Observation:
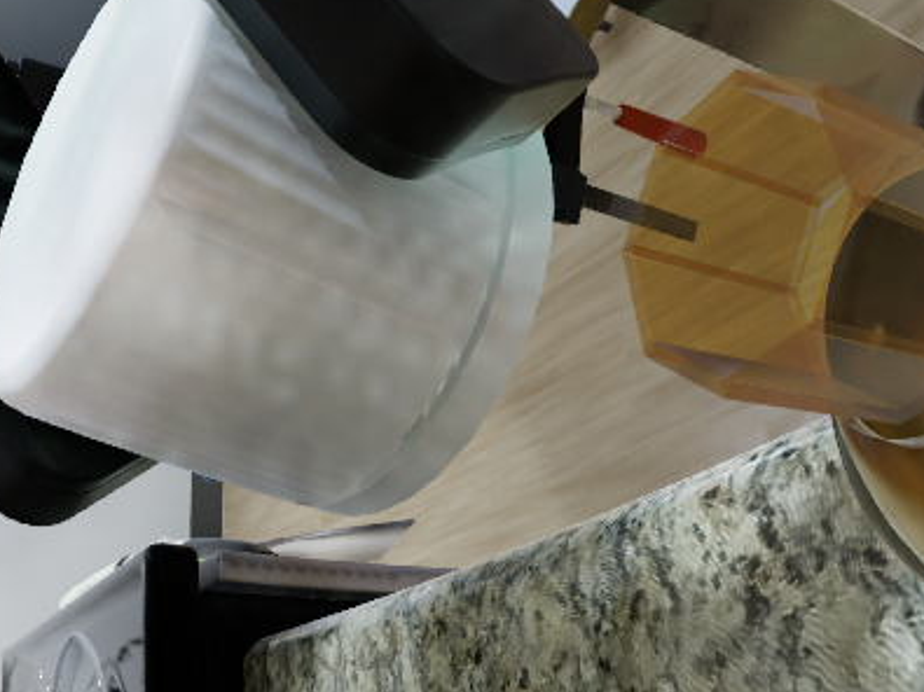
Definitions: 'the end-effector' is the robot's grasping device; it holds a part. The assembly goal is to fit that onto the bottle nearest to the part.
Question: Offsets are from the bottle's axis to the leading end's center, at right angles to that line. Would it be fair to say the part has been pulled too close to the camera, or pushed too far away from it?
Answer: pushed

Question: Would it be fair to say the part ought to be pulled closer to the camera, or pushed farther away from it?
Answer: pulled

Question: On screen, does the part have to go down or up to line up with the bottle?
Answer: Up

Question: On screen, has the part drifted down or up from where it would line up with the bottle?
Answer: Down

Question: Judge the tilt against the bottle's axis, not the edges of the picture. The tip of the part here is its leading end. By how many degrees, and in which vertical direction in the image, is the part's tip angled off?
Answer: 9° down

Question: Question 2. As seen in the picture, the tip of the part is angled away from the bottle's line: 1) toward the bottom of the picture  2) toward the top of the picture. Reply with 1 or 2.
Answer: 1

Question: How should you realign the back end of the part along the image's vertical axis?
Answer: Tilt it down

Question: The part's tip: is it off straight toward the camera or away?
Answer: Away, by 5°.

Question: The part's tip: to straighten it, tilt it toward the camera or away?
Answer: Toward, by 5°.
